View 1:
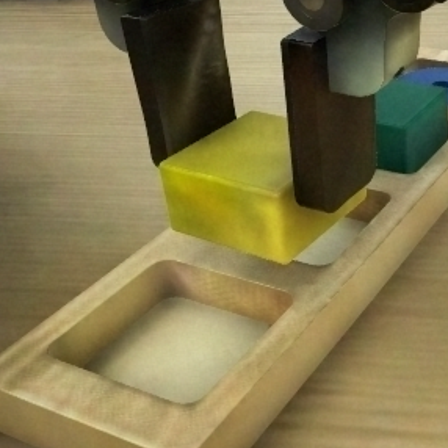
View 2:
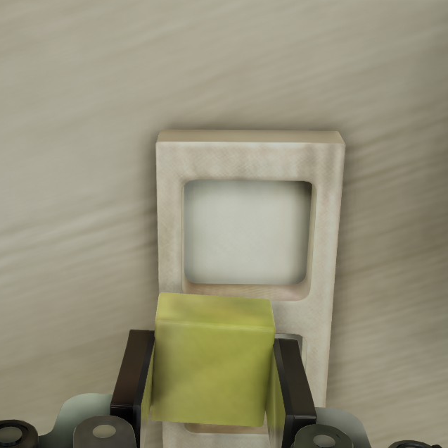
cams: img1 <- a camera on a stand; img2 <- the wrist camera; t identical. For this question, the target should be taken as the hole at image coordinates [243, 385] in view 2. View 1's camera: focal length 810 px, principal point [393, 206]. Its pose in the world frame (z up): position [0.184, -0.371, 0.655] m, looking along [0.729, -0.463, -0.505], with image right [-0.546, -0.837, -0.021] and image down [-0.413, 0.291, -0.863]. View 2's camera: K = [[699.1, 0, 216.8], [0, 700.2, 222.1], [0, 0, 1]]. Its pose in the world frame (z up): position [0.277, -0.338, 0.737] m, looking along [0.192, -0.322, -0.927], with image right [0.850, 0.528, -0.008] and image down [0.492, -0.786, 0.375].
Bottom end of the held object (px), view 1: [271, 214]
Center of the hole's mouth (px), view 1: [297, 212]
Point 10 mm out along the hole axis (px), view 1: [294, 179]
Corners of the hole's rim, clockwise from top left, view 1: [190, 232], [274, 167], [397, 193], [326, 268]
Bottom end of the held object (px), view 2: [211, 343]
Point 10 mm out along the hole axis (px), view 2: [244, 404]
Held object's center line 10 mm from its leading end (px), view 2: [211, 362]
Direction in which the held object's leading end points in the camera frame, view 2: [-0.01, -0.38, 0.93]
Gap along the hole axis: 16 mm
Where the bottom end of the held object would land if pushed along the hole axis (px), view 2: [211, 315]
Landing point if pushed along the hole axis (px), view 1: [278, 273]

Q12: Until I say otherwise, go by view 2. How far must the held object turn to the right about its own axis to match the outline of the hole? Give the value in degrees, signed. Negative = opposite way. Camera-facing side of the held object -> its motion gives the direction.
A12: -4

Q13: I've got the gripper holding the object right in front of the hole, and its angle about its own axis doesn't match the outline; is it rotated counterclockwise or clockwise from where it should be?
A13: It's rotated 4° clockwise from where it should be.

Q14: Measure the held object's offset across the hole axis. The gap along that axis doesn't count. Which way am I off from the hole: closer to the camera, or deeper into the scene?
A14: Closer to the camera.

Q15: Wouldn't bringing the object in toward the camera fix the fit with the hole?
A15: No

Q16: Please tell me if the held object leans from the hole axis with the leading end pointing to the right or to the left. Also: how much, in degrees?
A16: 1° left

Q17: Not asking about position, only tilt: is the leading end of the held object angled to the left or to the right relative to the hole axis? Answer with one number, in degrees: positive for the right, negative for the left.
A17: -1

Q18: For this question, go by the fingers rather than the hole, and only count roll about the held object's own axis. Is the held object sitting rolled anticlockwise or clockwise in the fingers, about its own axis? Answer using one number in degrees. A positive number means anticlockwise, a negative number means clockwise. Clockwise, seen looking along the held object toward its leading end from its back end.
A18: 0
